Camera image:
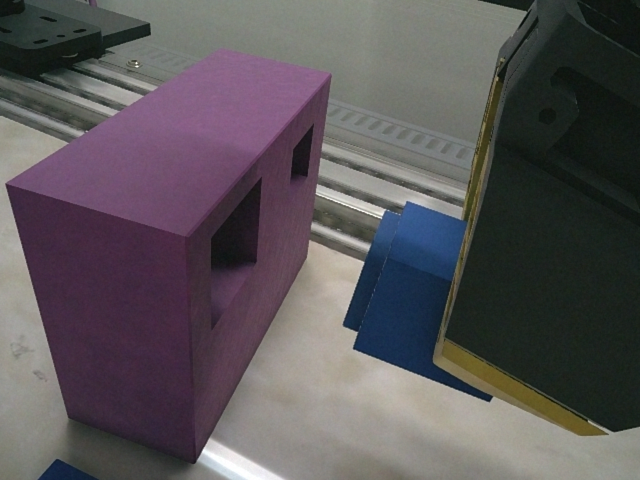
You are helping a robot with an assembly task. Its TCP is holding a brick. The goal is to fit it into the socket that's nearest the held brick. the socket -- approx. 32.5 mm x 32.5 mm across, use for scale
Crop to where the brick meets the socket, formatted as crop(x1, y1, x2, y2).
crop(190, 130, 510, 450)
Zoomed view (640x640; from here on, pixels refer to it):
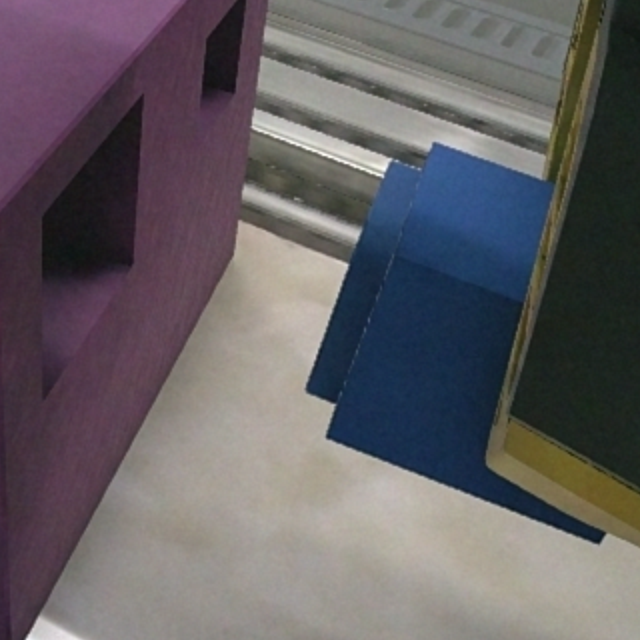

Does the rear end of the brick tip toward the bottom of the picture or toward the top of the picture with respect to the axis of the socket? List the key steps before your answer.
Leading end at (347, 273)
20 mm back along its center line: (485, 324)
If it were straight, that would be at (489, 314)
The difference has a component of 11.1 px toward the bottom of the picture
At about 7.34 px/mm, that's 11.1 / 7.34 = 1.5 mm
Its rear end leans asin(1.5 / 20) = 4° that way, so its leading end points toward the top of the picture
So: Down

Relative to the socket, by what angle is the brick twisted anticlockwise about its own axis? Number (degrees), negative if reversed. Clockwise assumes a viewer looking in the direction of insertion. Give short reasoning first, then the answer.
Across its leading end, its midline runs from (322, 344) to (375, 195)
Matched to the socket, that would run from (324, 340) to (374, 199)
So it's rolled about 4° clockwise
So: -4

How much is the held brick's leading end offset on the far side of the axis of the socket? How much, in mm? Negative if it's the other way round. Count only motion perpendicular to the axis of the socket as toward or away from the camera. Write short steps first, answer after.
Leading end at (347, 273), socket at (94, 244)
Gap along the axis ≈ 35.0 mm
Pushed straight in, it lands at (114, 206)
Its miss has a component of 8.5 px further from the camera
Scale that way ≈ 2.11 px/mm
Offset = 8.5 / 2.11 = 4.0 mm
So: +4.0

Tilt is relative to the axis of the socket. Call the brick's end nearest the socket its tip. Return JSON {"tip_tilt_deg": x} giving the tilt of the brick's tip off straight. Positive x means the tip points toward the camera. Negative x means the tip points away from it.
{"tip_tilt_deg": 3}

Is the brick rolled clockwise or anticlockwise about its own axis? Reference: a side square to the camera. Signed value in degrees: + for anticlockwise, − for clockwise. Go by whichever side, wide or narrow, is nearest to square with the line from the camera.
+35

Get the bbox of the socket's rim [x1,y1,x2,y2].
[42, 91, 144, 403]

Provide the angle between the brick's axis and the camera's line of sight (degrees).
89 degrees

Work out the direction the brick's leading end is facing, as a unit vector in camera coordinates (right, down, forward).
[-0.93, -0.34, 0.11]

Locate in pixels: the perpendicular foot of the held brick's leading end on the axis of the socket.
(333, 315)

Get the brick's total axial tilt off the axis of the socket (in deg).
5 degrees
